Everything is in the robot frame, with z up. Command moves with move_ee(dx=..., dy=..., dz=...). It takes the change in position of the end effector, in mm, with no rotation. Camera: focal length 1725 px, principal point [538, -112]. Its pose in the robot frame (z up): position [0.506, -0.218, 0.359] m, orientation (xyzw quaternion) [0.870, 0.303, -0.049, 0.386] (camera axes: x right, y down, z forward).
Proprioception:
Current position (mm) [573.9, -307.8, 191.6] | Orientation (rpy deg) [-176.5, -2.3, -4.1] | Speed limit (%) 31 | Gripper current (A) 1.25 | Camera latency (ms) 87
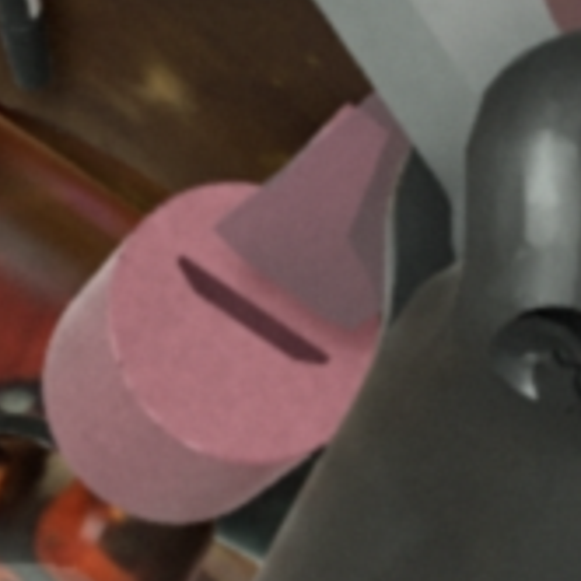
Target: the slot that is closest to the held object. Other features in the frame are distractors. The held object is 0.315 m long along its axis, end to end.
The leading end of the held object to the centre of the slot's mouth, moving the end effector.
move_ee(dx=1.5, dy=-21.0, dz=-1.3)
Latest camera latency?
87 ms
